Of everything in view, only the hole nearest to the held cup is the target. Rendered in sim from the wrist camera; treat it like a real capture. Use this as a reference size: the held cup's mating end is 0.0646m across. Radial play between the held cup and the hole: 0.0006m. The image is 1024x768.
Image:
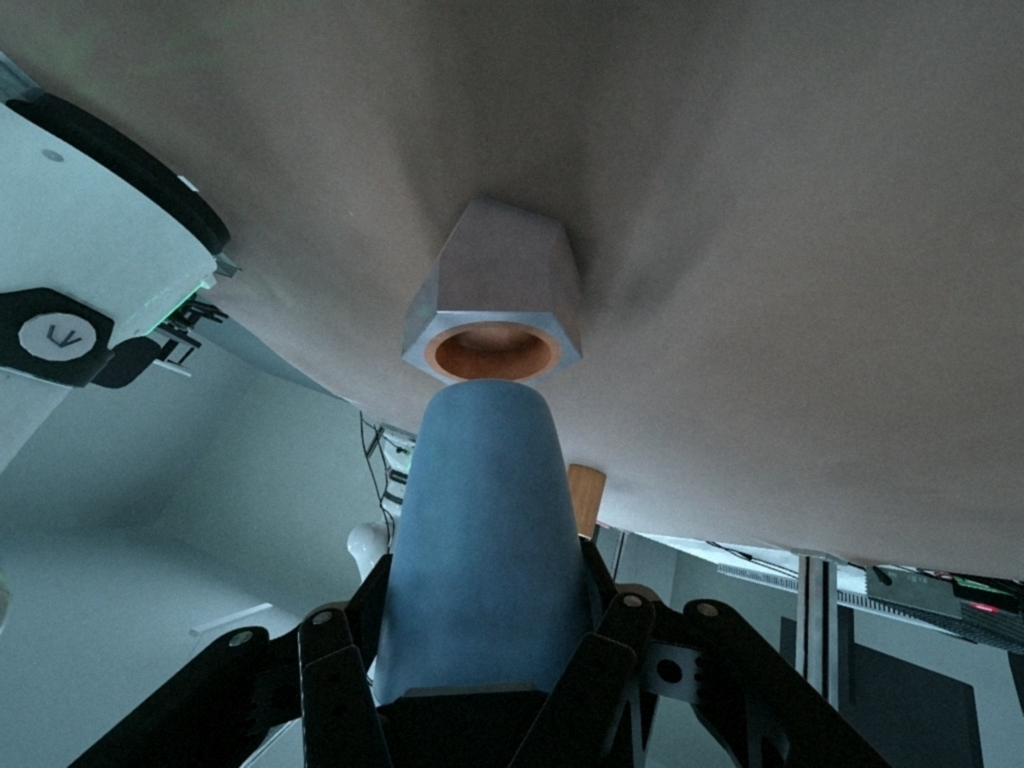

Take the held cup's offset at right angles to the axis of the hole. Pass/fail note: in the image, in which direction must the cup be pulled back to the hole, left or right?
Right
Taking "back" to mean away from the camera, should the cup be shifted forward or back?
back
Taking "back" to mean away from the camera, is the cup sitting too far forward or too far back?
too far forward
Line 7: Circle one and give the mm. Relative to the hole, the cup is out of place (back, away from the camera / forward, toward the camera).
Forward, toward the camera, 17.4 mm
